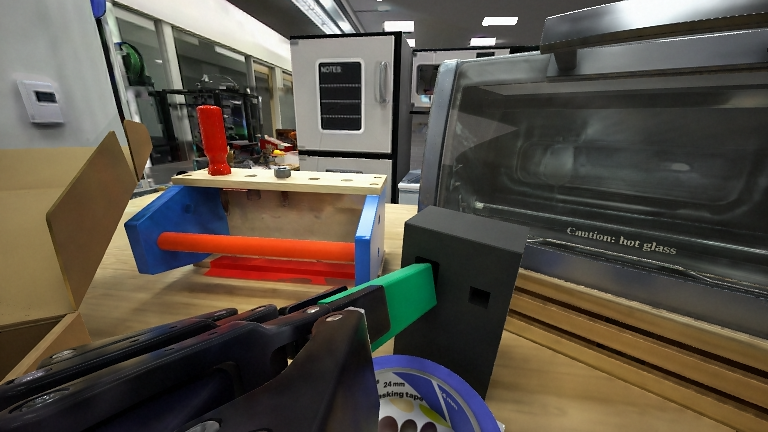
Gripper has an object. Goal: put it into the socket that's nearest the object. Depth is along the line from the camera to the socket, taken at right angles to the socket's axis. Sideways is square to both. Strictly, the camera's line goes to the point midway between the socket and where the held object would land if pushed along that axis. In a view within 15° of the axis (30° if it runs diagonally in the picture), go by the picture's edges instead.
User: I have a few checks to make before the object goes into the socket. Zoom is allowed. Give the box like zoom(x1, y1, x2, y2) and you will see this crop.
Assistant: zoom(330, 210, 460, 340)
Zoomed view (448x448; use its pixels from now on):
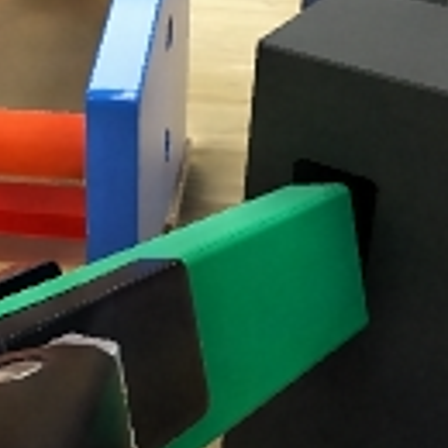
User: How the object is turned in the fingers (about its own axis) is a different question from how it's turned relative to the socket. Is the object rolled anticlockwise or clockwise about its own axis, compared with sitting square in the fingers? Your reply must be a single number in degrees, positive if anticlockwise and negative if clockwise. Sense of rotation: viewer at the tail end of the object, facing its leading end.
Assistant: -2
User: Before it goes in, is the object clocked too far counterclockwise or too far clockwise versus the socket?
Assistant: counterclockwise
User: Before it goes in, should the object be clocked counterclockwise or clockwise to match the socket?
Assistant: clockwise
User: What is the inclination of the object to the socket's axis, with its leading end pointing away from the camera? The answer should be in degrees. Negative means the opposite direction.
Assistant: 9
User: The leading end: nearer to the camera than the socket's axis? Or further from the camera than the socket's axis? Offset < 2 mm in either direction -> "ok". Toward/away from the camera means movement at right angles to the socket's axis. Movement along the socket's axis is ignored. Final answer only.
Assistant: ok
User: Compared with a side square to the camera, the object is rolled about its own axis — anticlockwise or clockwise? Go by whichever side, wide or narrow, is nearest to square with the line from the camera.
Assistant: Clockwise
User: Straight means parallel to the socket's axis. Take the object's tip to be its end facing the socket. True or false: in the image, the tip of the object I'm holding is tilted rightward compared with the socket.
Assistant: True
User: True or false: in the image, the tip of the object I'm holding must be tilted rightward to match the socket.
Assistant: False
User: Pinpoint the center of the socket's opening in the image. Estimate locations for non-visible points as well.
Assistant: (327, 236)
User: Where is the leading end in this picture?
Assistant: (325, 255)
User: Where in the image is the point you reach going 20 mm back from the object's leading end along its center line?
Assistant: (277, 282)
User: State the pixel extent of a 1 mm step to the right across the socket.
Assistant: 5.1
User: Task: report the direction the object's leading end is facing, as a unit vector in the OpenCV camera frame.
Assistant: [0.56, -0.05, 0.83]
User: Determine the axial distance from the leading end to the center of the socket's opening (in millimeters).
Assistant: 4
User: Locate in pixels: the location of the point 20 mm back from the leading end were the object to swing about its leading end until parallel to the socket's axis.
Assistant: (282, 306)
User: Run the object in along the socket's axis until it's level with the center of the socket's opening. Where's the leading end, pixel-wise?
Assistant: (332, 246)
